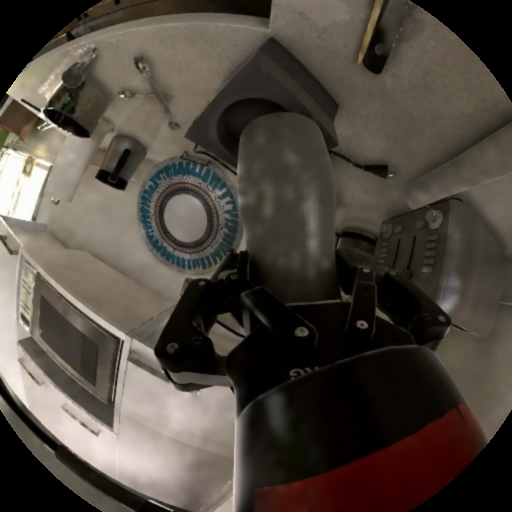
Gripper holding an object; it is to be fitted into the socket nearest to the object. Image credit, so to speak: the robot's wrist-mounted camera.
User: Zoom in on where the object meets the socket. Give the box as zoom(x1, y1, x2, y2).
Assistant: zoom(80, 10, 380, 310)
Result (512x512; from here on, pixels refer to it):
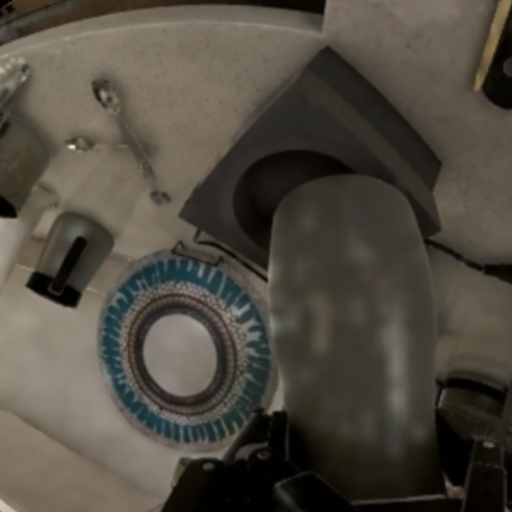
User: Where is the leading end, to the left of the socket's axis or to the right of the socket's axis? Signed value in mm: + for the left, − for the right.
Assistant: -24.8
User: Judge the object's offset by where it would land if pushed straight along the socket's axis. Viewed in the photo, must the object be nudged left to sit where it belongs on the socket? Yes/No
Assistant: Yes
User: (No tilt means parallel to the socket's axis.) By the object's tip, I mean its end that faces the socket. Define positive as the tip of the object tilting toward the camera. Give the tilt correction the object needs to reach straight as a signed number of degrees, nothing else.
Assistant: -13
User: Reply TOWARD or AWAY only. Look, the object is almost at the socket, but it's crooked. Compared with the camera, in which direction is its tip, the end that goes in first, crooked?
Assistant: TOWARD
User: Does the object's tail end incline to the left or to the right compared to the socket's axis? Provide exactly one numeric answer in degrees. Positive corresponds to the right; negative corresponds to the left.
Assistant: 10
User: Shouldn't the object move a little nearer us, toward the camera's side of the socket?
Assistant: No
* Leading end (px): (343, 220)
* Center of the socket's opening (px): (301, 211)
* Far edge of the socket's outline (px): (297, 260)
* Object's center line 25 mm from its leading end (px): (347, 254)
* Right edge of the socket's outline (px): (371, 222)
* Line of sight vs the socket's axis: 35°
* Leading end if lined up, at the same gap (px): (299, 220)
